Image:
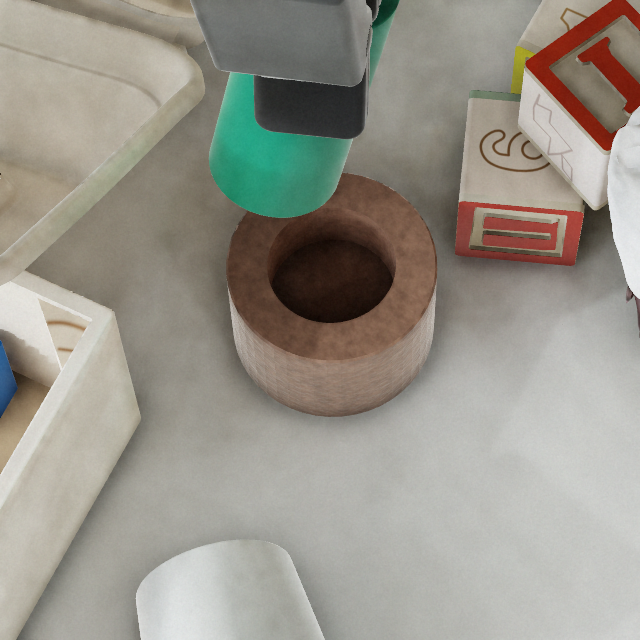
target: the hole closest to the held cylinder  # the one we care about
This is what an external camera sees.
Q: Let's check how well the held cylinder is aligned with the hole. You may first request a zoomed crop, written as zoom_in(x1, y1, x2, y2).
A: zoom_in(70, 40, 430, 400)
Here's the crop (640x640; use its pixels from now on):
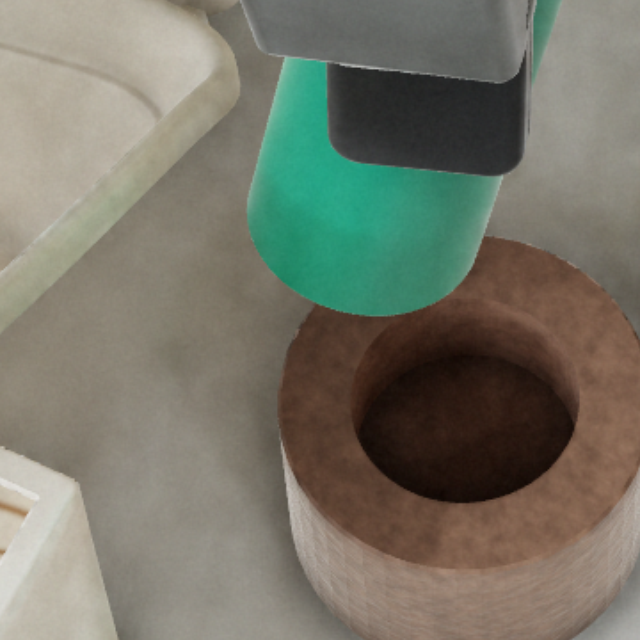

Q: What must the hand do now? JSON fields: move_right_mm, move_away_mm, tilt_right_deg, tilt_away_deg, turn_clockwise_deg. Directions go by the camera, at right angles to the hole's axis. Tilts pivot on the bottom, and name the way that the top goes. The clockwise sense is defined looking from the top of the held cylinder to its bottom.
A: {"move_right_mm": 11.6, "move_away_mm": -1.5, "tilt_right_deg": -12, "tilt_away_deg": -10, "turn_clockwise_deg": 0}
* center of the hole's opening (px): (465, 399)
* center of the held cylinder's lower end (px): (363, 223)
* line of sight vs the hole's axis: 24.9°
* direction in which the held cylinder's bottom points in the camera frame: [-0.19, 0.56, 0.81]
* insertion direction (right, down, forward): [0.02, 0.40, 0.92]
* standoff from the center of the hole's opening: 0.049 m
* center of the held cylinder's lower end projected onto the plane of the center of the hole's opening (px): (375, 394)
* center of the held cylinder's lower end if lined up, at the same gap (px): (459, 229)
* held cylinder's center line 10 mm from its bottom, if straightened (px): (360, 185)
